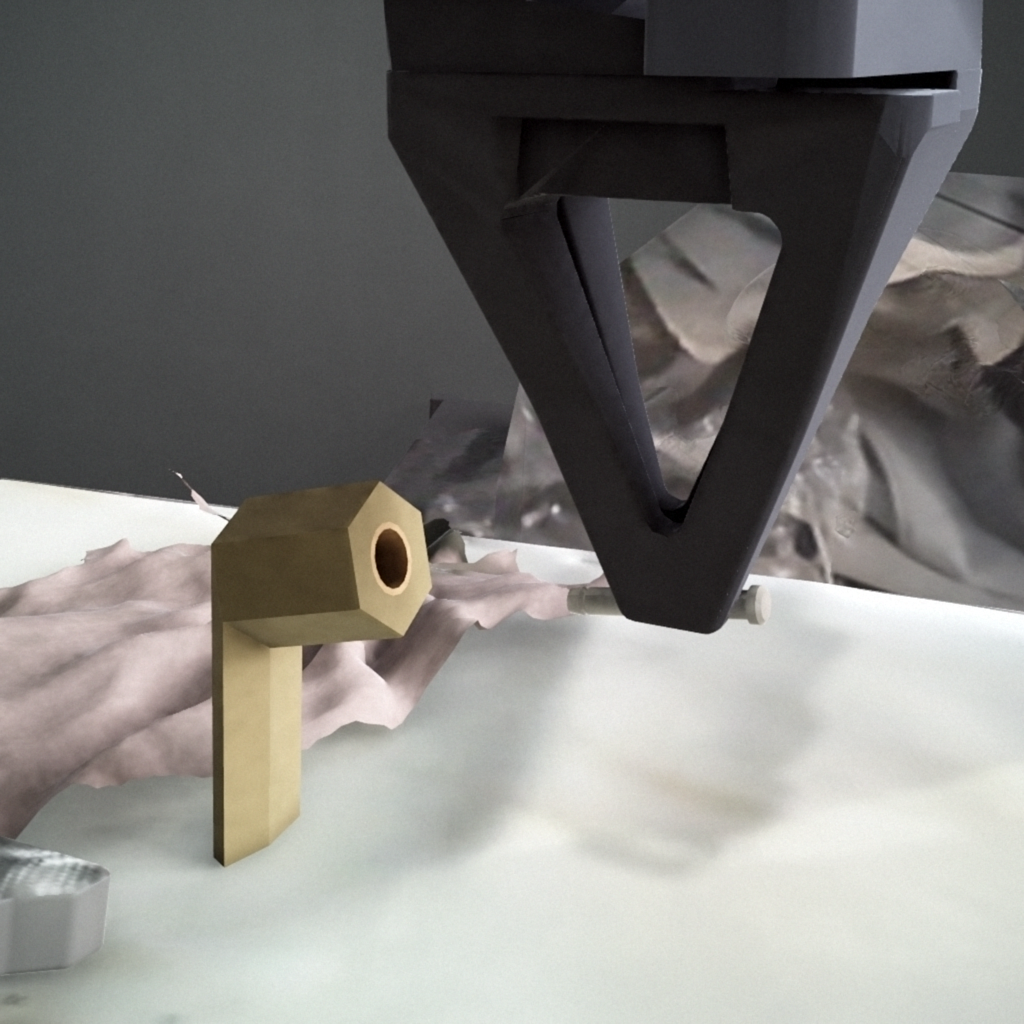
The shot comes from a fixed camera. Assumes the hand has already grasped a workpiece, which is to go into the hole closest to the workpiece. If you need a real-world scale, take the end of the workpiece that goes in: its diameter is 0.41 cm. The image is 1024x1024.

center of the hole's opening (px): (391, 558)
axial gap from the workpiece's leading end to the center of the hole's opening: 24.3 mm
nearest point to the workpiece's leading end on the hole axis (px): (536, 542)
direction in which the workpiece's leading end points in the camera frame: [-0.88, 0.01, 0.47]
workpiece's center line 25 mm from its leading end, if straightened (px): (733, 586)

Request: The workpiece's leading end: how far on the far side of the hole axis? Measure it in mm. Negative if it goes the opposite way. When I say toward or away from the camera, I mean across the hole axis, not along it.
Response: +9.2

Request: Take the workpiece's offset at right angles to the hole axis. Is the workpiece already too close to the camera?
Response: No
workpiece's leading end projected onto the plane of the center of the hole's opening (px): (429, 613)
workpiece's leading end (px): (572, 600)
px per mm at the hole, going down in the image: 6.8
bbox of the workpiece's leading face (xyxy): [565, 587, 577, 614]
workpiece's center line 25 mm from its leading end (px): (735, 604)
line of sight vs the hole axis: 57°
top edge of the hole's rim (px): (388, 528)
